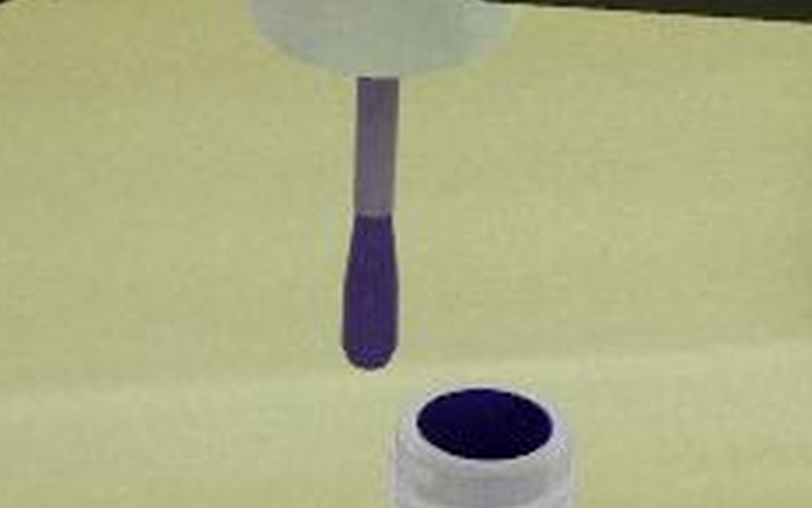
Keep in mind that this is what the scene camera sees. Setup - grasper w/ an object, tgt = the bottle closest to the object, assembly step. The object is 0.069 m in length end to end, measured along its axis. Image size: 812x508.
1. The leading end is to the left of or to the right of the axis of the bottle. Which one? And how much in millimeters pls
8.1 mm left
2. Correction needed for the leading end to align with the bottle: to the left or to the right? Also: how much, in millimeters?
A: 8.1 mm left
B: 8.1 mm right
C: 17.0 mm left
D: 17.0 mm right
B
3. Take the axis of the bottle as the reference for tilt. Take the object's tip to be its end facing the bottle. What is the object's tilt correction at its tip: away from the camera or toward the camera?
The tip needs 5° toward the camera.
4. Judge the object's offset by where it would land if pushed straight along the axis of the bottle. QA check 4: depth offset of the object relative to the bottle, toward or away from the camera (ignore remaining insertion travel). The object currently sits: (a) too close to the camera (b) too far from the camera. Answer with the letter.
b
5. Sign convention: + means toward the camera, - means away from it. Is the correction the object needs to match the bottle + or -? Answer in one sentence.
The correction is +.
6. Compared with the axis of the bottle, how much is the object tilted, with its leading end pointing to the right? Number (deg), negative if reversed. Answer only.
0
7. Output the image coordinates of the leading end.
(368, 358)
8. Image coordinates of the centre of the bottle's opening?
(485, 422)
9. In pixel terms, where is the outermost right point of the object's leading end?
(398, 359)
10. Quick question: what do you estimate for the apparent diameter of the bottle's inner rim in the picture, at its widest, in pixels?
133
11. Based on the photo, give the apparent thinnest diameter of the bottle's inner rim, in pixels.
72
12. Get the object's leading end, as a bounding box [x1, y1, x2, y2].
[339, 341, 397, 376]
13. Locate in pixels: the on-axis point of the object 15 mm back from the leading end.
(375, 174)
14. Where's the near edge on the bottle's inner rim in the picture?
(484, 459)
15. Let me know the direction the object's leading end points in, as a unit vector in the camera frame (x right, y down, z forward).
[-0.06, 0.81, 0.59]
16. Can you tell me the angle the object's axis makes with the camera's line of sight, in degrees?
53
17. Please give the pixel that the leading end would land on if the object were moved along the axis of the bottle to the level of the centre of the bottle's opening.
(367, 390)
